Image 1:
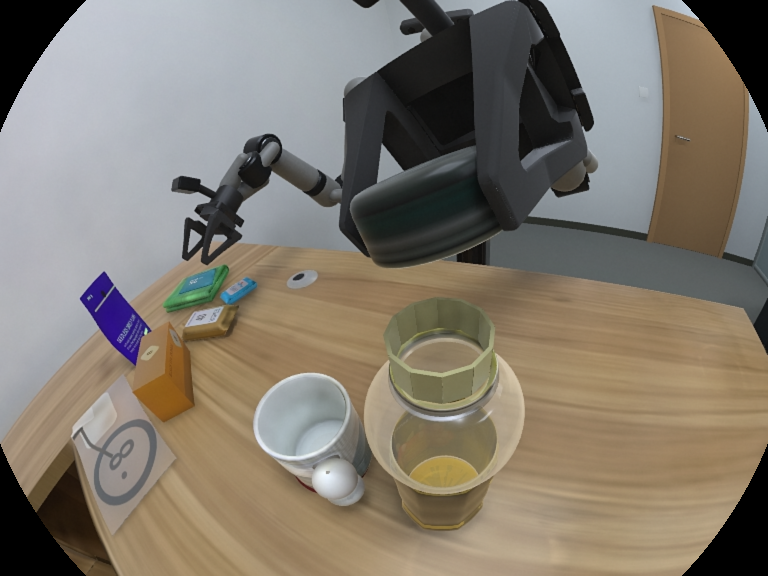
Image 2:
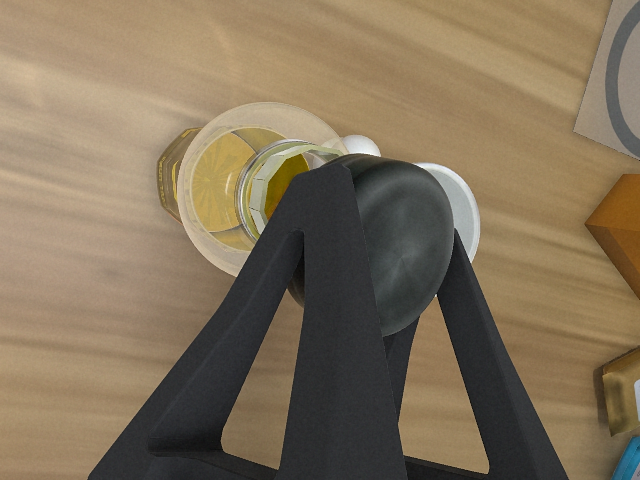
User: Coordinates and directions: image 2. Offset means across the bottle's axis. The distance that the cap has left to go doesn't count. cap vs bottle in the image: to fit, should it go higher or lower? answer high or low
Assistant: high
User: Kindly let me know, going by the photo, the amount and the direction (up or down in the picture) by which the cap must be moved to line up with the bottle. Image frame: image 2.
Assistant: Up, 6.5 mm
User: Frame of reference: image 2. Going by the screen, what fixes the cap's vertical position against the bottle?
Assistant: Bring it higher
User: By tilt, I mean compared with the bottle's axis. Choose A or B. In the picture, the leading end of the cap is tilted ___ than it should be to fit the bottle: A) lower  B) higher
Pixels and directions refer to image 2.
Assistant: B
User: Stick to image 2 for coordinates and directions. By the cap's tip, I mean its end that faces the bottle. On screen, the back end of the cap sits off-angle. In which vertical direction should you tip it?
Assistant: Up
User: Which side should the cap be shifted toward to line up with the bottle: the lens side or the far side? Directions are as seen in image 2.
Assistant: the far side
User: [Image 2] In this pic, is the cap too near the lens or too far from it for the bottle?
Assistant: Too near
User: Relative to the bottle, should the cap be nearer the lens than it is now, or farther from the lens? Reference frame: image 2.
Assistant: Farther
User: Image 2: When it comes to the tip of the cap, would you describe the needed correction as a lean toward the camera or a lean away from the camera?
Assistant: Away
